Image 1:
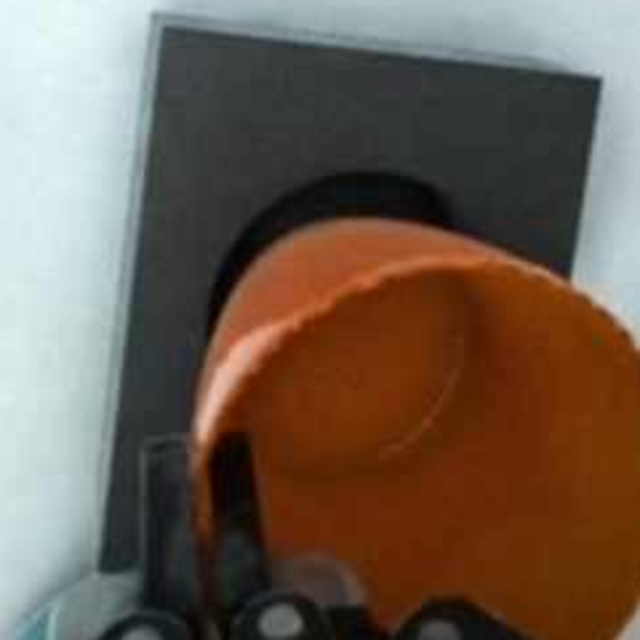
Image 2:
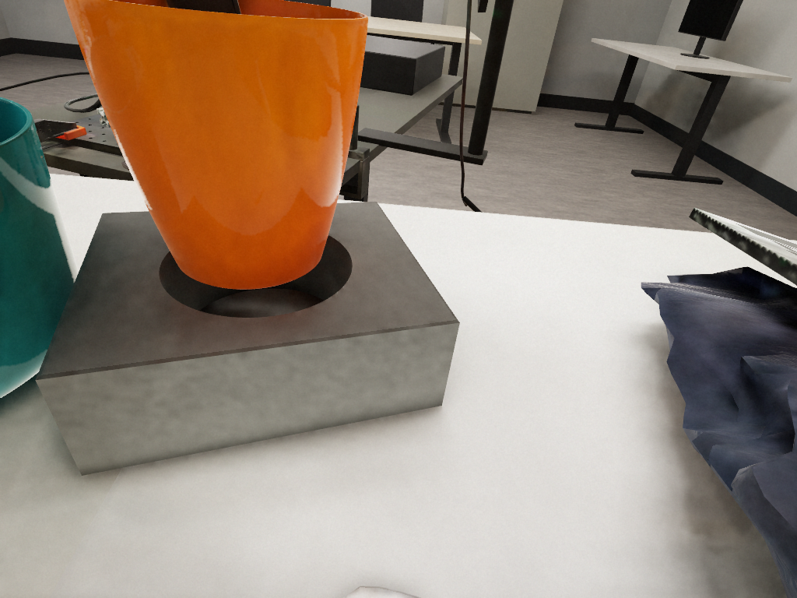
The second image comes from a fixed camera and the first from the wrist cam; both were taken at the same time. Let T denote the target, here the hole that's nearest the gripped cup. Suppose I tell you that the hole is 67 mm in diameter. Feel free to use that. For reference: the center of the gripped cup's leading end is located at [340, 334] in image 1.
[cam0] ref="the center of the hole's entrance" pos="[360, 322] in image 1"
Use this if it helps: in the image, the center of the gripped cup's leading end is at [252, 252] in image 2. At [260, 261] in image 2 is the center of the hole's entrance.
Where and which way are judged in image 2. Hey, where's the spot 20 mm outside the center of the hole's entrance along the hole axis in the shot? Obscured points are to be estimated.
[256, 211]
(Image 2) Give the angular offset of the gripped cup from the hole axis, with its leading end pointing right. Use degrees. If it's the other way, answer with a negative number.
0
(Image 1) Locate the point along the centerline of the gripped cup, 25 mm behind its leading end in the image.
[367, 377]
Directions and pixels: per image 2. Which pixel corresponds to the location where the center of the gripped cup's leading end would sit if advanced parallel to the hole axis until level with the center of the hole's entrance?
[252, 256]
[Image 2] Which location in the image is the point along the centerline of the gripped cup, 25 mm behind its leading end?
[246, 188]
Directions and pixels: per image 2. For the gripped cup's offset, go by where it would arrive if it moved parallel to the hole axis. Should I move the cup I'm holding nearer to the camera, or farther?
I should move it nearer.
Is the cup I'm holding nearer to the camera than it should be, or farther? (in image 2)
It's farther than it should be.
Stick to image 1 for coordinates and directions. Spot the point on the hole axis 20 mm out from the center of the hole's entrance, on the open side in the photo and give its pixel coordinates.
[383, 354]
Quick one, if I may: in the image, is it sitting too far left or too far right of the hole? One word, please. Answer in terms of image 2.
left
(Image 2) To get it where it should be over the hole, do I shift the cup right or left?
right
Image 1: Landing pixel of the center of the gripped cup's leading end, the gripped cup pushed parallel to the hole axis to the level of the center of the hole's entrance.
[339, 331]
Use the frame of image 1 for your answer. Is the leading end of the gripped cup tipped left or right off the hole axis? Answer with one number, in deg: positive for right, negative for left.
0
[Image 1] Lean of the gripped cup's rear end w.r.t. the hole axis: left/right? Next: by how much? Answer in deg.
0 degrees
